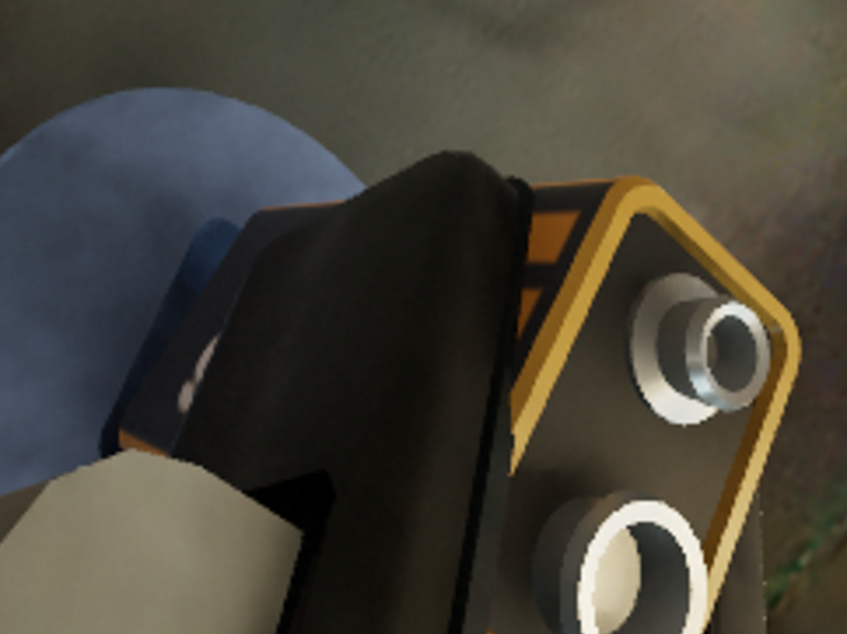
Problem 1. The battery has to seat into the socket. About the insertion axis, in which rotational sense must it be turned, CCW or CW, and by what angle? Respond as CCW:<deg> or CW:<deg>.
CCW:2

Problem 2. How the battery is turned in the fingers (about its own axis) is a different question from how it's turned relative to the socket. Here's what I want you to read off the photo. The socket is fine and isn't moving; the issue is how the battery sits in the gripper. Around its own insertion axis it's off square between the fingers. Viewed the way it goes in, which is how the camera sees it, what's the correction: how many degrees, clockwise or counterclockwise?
2 degrees clockwise

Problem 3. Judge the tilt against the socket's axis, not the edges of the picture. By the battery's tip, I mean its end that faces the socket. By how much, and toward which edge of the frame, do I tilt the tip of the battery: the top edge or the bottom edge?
13° toward the bottom edge

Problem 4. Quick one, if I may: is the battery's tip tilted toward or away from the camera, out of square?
Away
